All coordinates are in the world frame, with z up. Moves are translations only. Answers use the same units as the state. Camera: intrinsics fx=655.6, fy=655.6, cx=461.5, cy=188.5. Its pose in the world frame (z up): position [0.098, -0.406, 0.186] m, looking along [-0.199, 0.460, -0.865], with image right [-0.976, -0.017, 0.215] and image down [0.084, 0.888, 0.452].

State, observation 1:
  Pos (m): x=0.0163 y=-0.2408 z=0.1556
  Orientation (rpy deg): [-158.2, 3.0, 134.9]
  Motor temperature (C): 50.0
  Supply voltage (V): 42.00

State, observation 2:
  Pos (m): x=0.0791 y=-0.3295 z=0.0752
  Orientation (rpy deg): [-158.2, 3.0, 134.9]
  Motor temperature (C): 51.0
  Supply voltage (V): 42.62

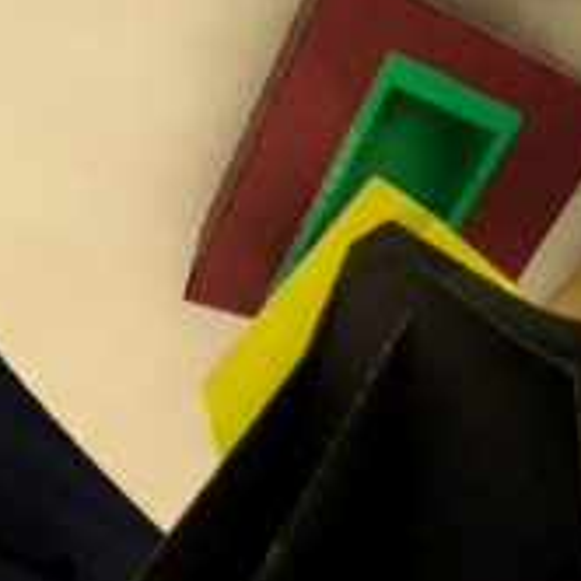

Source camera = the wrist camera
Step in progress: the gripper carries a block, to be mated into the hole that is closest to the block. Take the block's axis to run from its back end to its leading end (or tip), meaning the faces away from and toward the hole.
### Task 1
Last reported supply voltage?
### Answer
42.62 V
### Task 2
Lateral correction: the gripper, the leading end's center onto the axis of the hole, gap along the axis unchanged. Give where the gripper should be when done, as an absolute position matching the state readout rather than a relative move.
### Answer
x=0.0628 y=-0.3403 z=0.0752
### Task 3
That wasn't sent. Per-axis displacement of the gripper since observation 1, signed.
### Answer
x=0.0628 y=-0.0887 z=-0.0804
